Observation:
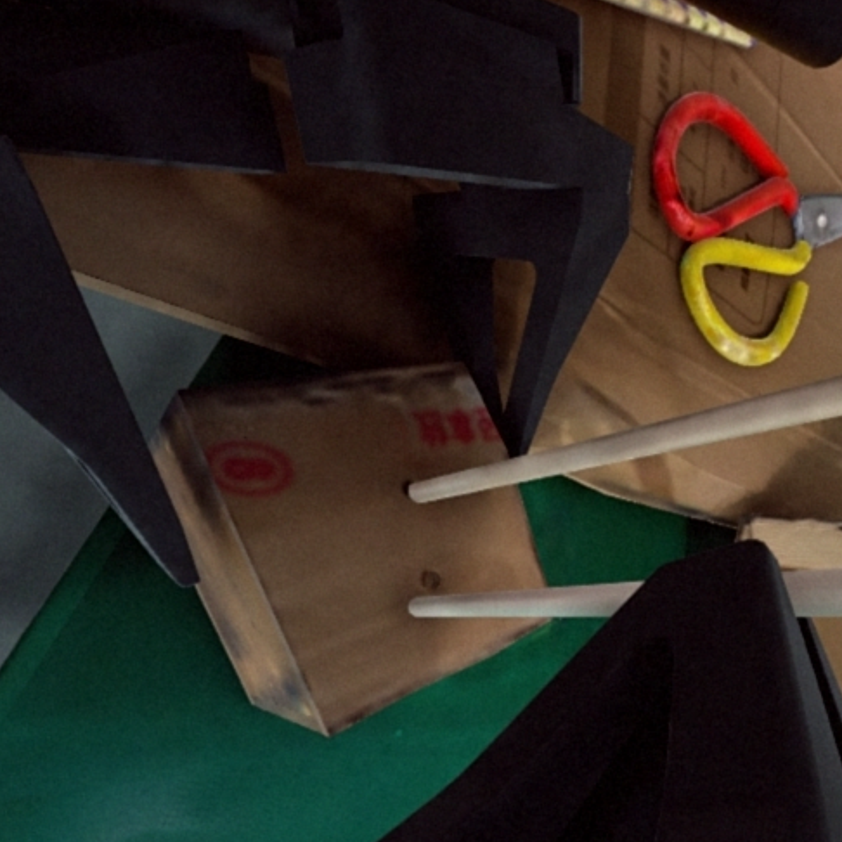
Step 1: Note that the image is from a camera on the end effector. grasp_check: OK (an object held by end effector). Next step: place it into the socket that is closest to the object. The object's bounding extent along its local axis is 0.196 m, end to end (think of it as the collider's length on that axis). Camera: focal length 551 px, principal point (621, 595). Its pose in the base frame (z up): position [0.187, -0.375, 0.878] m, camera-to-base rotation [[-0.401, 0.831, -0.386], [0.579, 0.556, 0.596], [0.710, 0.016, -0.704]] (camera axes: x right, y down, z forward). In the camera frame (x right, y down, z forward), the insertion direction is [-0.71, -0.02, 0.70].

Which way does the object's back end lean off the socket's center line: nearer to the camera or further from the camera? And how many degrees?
5 deg nearer
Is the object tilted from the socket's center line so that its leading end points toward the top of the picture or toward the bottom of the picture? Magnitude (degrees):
2 deg down
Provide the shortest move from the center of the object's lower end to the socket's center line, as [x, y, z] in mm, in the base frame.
[-8.8, 0.8, 0.0]
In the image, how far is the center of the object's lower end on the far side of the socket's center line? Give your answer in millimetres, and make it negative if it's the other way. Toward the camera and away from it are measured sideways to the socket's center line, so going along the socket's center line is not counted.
-5.5
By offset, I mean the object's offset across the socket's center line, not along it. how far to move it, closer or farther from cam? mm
farther, 5.5 mm
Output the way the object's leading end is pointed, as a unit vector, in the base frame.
[-0.01, 0.10, -1.00]
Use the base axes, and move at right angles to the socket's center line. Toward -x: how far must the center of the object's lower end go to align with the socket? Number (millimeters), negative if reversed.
8.8
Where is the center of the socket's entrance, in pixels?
(432, 579)
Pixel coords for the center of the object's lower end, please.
(417, 606)
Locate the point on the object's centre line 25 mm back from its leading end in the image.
(458, 605)
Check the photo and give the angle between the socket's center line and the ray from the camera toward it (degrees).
26
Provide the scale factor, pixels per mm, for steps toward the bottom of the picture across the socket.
3.8
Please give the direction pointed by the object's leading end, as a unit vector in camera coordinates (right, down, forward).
[-0.64, 0.03, 0.76]
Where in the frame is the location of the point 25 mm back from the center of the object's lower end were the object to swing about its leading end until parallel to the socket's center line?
(468, 610)
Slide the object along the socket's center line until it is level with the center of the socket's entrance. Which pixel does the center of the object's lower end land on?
(411, 606)
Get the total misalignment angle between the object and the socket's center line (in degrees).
6
